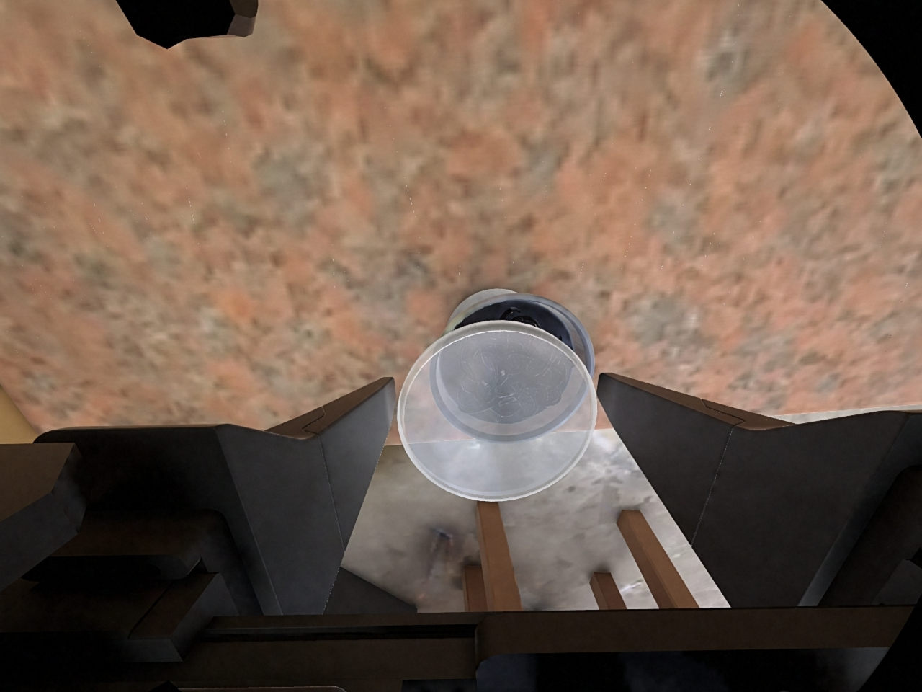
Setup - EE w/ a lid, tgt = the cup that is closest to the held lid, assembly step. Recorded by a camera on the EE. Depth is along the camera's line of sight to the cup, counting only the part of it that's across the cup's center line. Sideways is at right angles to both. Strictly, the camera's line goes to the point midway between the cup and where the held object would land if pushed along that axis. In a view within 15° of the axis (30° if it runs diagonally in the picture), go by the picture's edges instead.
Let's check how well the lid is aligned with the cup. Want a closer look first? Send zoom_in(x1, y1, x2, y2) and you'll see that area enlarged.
zoom_in(260, 170, 650, 560)
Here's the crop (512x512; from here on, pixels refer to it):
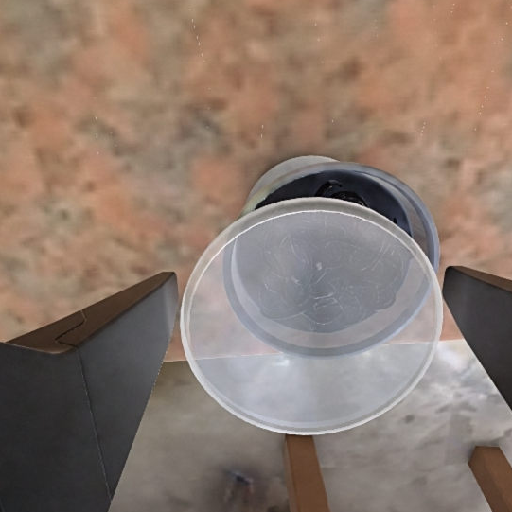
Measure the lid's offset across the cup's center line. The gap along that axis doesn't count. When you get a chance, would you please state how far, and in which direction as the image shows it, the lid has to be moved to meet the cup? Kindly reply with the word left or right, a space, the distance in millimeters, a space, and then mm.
right 12.8 mm
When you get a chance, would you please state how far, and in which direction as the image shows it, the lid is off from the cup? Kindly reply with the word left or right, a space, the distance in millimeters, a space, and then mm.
left 12.8 mm
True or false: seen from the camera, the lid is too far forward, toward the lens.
False
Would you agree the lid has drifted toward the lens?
No
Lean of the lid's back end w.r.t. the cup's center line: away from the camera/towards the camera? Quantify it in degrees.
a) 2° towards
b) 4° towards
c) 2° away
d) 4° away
b
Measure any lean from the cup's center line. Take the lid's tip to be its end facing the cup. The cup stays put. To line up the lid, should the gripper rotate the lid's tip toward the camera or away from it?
Rotate the tip 4° toward the camera.
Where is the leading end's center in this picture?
[309, 320]
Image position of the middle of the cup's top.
[331, 272]
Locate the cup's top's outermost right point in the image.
[440, 235]
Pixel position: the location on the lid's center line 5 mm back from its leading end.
[311, 329]
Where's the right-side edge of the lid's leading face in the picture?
[432, 280]
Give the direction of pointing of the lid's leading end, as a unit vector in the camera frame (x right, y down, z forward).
[-0.01, -0.29, 0.96]
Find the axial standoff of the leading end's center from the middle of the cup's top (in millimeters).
16.5 mm
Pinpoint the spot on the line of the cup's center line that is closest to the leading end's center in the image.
[342, 295]
